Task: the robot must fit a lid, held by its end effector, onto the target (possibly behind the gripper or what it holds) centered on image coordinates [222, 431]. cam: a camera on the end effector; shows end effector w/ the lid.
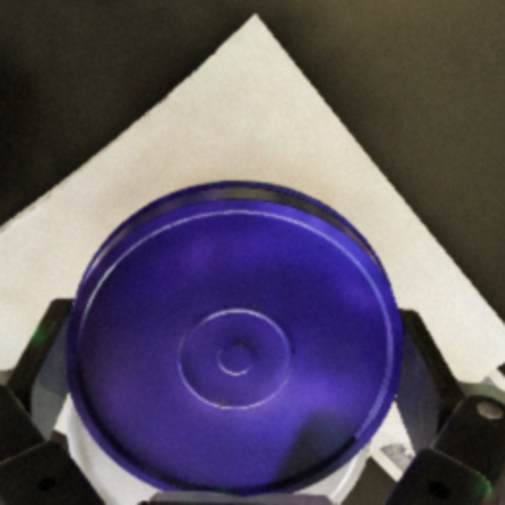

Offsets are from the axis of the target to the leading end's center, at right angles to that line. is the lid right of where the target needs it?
yes

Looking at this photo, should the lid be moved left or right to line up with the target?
It should be moved left.

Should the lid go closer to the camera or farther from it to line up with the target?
Farther

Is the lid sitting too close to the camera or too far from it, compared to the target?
Too close
